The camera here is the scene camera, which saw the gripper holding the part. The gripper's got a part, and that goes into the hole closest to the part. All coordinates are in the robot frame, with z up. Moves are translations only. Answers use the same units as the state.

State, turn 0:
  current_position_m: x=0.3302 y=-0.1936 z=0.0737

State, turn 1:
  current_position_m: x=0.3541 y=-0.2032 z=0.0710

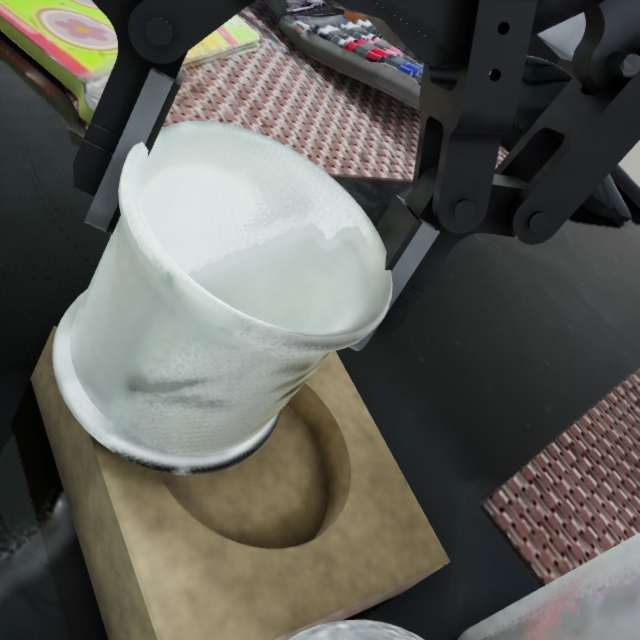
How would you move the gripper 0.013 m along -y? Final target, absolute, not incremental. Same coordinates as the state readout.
x=0.3541 y=-0.2162 z=0.0710
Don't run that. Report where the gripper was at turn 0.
x=0.3302 y=-0.1936 z=0.0737
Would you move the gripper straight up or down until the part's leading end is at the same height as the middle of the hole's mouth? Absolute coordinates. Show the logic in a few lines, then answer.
Now at x=0.3541 y=-0.2032 z=0.0710
Move by x=0.0000 y=0.0000 z=-0.0071
x: 0.3541 + 0.0000 = 0.3541
y: -0.2032 + 0.0000 = -0.2032
z: 0.0710 - 0.0071 = 0.0639
=> x=0.3541 y=-0.2032 z=0.0639
